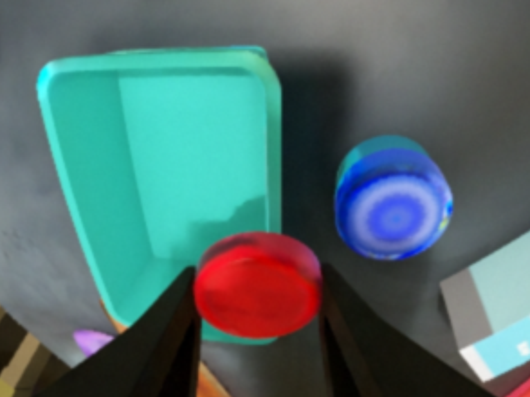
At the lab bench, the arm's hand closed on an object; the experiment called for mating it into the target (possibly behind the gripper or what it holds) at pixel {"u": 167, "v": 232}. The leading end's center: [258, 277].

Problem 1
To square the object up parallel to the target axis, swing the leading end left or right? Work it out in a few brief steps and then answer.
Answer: Leading end at [258, 277]
10 mm back along its center line: [258, 304]
If it were straight, that would be at [253, 303]
The difference has a component of 4.7 px right
At about 3.75 px/mm, that's 4.7 / 3.75 = 1.3 mm
Its back end leans asin(1.3 / 10) = 7° that way, so its leading end points left
Answer: Right
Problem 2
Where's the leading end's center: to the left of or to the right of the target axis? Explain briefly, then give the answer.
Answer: Leading end at [258, 277], target at [167, 232]
Gap along the axis ≈ 8.6 mm
Pushed straight in, it lands at [261, 257]
Its miss has a component of 97.4 px right
Scale that way ≈ 3.35 px/mm
Offset = 97.4 / 3.35 = 29.1 mm
Answer: Right
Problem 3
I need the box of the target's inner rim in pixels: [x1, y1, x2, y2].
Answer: [43, 66, 270, 340]
